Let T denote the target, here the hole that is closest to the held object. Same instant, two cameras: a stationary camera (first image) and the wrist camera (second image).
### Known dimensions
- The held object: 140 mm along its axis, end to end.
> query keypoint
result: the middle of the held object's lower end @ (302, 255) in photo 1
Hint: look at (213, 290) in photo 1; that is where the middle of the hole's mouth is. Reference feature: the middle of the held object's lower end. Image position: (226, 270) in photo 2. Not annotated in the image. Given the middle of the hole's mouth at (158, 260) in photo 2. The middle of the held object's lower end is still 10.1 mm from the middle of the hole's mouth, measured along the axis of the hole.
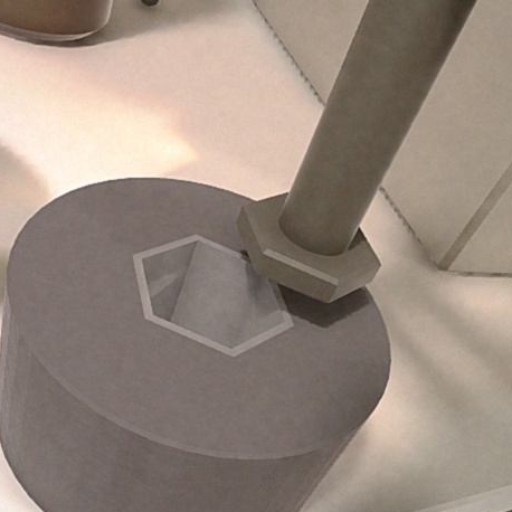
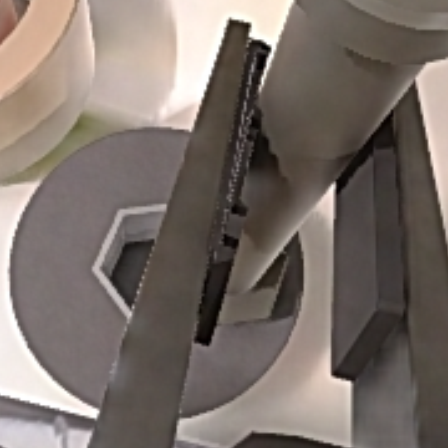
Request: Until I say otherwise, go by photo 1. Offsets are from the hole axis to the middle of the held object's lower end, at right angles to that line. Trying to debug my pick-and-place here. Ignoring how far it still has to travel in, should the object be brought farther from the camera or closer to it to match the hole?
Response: Closer
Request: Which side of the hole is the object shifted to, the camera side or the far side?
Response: The far side, 12 mm.
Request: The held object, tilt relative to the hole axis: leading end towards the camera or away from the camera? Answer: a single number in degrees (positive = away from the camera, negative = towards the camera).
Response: -1.2
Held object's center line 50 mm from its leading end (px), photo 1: (403, 43)
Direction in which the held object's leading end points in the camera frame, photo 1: [-0.31, 0.70, 0.64]
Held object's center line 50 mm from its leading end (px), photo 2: (259, 216)
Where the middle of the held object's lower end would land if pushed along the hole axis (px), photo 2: (222, 277)
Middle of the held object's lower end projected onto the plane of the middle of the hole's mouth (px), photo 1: (286, 287)
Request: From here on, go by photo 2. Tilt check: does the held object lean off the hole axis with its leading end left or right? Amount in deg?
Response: Left, 0.8 degrees
